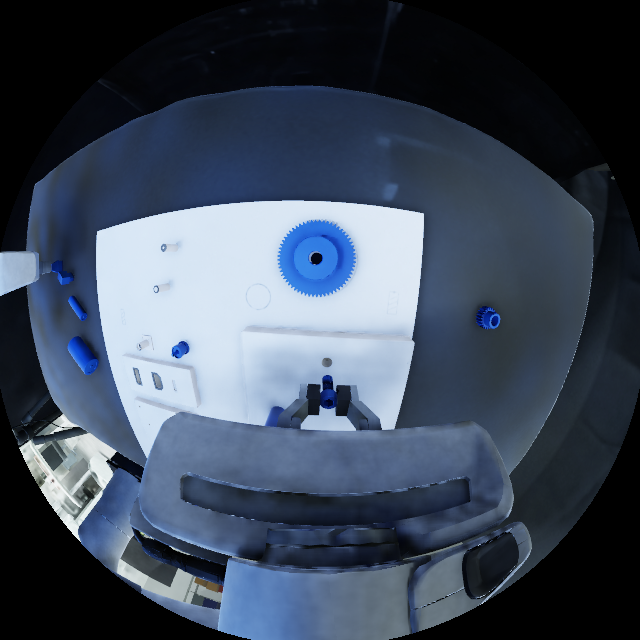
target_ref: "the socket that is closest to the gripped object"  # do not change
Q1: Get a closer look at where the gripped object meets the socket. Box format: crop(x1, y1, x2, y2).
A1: crop(290, 330, 390, 430)
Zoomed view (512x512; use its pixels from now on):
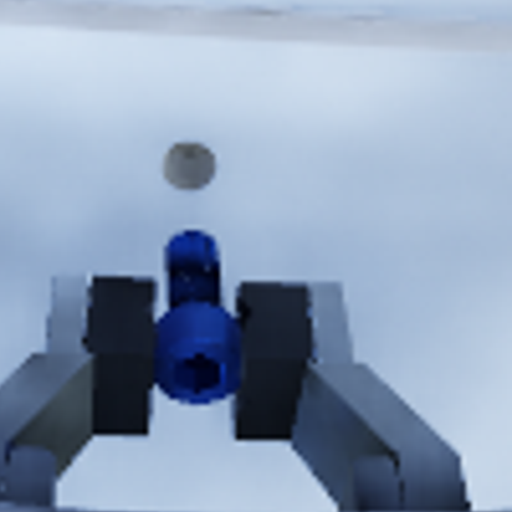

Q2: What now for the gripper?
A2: Tilt the gripped object's rear end 9.6° toward the camera, pivoting on its leading end. Move the gripped object 7.2 mm toward the camera. Then slide it straight in.

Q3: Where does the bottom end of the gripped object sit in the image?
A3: [191, 248]

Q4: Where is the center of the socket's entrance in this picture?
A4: [189, 166]

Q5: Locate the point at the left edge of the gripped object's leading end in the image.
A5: [164, 248]

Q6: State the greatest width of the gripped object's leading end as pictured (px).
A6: 54

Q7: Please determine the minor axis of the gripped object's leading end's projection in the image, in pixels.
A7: 41

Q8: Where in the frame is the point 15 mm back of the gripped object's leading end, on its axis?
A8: [192, 311]

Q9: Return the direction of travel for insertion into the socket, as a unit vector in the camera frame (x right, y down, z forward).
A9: [0.03, -0.24, 0.97]

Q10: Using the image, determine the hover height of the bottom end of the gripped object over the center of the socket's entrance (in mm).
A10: 14.9

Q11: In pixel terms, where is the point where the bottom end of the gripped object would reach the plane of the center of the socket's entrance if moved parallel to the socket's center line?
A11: [191, 205]

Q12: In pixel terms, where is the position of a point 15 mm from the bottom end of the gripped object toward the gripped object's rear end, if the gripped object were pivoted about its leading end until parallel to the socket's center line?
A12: [191, 297]
